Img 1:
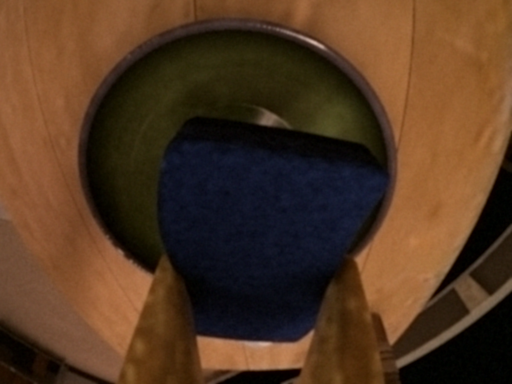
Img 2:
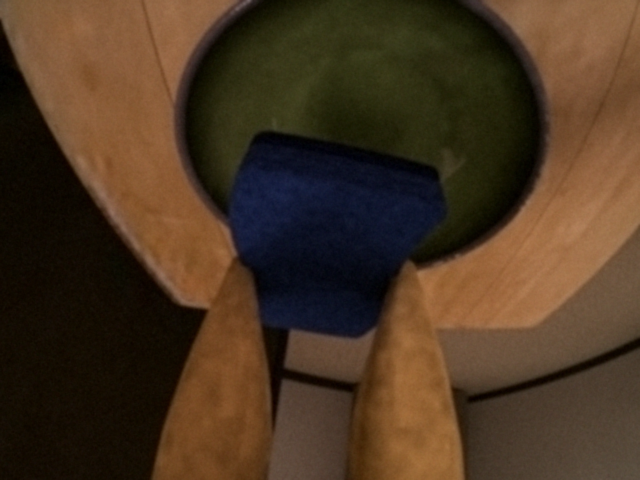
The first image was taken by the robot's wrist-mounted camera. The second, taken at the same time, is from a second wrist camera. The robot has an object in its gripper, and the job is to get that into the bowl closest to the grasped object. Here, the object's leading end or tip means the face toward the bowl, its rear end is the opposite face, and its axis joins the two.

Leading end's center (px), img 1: (257,247)
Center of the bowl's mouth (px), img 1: (231,207)
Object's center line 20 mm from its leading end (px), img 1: (257,283)
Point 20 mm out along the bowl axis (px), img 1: (228,229)
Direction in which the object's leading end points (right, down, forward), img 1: [0.00, -0.56, 0.83]
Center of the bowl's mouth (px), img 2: (361,174)
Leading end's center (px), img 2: (324,244)
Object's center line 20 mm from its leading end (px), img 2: (319,282)
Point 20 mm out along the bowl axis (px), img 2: (360,201)
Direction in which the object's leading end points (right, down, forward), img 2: [0.11, -0.78, 0.61]
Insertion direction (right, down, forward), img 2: [0.11, -0.79, 0.60]
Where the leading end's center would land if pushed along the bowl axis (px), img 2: (331,183)
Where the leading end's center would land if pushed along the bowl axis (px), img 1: (257,195)
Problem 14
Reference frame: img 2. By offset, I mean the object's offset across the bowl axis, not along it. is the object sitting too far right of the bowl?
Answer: no
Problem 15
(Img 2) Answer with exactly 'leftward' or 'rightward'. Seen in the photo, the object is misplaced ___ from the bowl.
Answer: leftward
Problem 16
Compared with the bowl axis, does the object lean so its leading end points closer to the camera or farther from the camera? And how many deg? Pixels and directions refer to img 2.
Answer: Farther, 1 degree
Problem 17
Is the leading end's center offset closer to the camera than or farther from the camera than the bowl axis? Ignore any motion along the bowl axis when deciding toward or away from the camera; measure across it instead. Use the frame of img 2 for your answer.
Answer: Farther
